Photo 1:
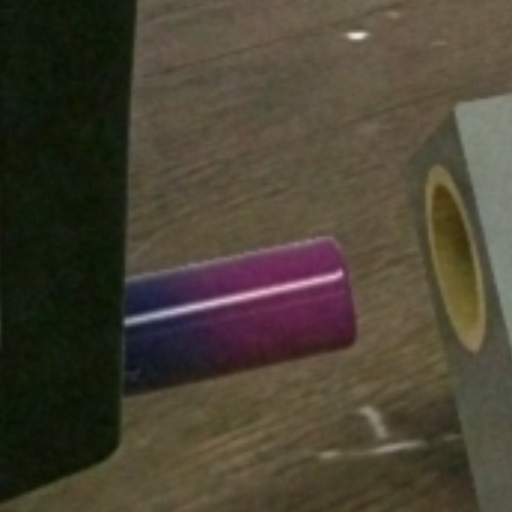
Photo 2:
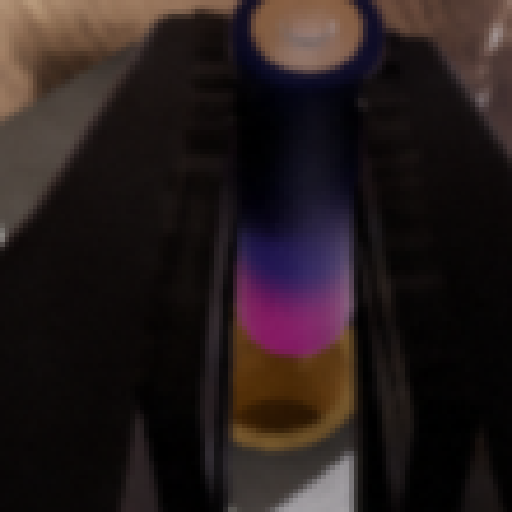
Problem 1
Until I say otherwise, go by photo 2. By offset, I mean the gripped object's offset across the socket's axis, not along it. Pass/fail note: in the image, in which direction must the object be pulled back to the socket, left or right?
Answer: Left

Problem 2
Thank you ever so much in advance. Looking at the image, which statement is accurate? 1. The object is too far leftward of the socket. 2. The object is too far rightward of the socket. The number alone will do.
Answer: 2

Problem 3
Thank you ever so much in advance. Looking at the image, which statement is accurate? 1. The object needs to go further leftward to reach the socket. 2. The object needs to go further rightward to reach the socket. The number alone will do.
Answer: 1

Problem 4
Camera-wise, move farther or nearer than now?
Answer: Nearer

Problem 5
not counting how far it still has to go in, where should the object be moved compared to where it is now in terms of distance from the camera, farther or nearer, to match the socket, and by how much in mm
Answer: nearer, 2 mm
